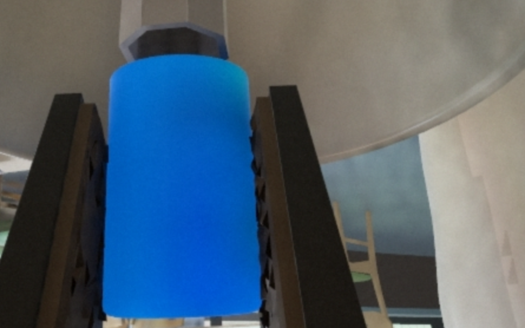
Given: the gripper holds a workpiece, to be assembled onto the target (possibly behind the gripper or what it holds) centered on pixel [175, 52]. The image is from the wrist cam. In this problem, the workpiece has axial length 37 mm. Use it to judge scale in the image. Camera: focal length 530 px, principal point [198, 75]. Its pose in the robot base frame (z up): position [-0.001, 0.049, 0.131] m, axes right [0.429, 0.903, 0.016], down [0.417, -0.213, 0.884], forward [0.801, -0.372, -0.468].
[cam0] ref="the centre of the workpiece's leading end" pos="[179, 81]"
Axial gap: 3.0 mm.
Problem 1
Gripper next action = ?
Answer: Swing the workpiece's tail end 7 degrees toward the camera, pivoting on its leading end. Move the workpiece 4.9 mm toward the camera. Then guide it straight on.
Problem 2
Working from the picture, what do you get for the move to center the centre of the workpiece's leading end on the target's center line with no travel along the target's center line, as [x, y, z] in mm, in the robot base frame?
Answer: [-4.7, 1.6, 0.0]
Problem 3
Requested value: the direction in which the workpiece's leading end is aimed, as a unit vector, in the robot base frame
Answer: [-0.11, 0.04, -0.99]
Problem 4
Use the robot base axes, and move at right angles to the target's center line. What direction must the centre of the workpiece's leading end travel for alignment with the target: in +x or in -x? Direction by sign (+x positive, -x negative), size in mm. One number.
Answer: -4.7
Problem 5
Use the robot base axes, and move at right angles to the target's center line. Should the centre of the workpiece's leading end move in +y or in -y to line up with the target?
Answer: +y
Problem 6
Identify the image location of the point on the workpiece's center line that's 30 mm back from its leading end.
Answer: [182, 262]
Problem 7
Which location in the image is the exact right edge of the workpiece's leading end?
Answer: [247, 80]
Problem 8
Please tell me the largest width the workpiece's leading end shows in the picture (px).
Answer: 138 px
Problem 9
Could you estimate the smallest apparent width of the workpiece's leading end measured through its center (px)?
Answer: 49 px
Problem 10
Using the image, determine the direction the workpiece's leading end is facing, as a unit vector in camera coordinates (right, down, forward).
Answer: [-0.03, -0.93, 0.36]
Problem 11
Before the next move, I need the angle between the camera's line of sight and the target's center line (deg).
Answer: 60 degrees
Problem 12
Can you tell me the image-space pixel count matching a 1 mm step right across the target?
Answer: 5.9
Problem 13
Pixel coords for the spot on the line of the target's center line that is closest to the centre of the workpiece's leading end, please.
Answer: [175, 67]
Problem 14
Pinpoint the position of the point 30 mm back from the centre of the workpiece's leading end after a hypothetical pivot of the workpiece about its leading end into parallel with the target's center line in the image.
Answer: [179, 260]
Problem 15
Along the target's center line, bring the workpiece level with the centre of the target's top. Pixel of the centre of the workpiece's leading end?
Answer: [179, 66]
